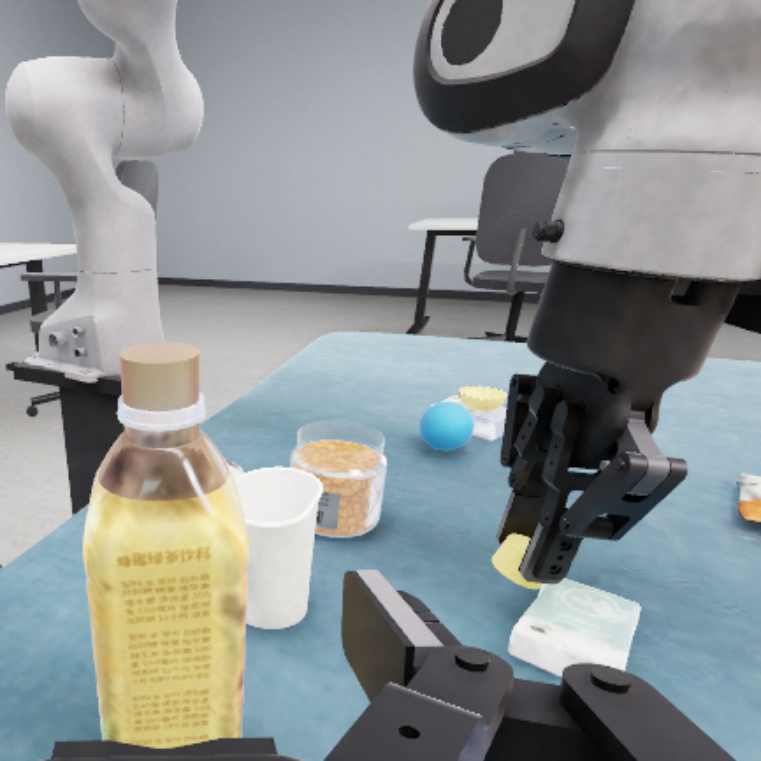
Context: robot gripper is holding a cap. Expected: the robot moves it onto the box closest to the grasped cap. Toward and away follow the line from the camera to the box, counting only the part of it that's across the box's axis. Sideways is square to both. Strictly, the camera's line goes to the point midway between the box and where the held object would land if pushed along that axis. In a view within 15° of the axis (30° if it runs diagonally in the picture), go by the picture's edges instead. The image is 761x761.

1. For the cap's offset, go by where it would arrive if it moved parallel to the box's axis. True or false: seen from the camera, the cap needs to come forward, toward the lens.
True
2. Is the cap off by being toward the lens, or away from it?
Away from the lens, 11.9 mm.
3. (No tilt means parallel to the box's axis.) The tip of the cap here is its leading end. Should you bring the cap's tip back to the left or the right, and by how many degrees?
The right, 18°
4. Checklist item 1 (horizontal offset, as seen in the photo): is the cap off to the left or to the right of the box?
Left
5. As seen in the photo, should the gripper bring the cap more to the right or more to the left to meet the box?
It should bring it more to the right.
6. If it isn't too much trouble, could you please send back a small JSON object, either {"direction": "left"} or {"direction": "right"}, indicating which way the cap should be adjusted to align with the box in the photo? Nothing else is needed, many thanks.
{"direction": "right"}
